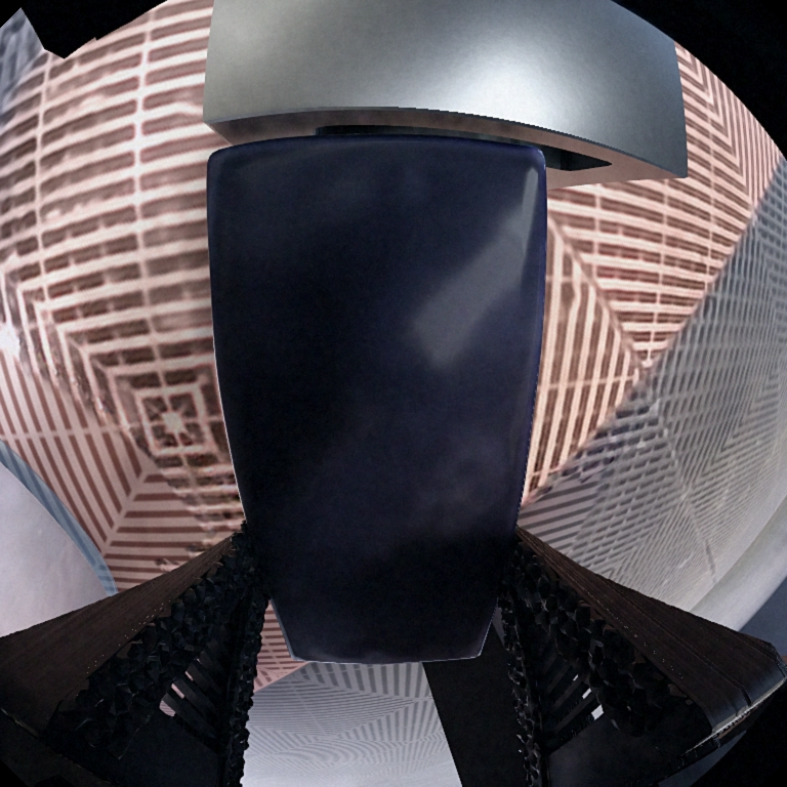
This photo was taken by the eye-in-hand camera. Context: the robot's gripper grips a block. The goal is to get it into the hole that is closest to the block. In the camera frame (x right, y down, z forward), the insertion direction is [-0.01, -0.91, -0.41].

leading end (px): x=374, y=140
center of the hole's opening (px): x=470, y=145
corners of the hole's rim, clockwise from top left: x=311, y=126, x=617, y=164, x=569, y=172, x=315, y=150
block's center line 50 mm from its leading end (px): x=376, y=383
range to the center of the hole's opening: 9.2 cm
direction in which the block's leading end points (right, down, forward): [-0.01, -0.95, -0.32]
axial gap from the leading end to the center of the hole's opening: 0.28 cm
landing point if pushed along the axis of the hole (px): x=374, y=127
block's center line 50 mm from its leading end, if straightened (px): x=378, y=376
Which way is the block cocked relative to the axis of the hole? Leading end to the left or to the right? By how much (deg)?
0°
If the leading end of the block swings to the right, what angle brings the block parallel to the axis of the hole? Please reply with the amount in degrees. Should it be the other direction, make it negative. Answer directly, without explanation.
0
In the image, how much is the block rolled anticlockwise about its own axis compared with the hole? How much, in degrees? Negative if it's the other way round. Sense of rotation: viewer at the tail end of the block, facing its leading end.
8
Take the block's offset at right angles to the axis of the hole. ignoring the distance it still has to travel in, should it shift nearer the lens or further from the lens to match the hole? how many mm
further from the lens, 14.0 mm
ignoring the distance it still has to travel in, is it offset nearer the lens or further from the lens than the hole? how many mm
nearer the lens, 14.0 mm
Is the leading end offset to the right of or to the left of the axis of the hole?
left
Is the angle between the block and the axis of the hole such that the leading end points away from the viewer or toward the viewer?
away
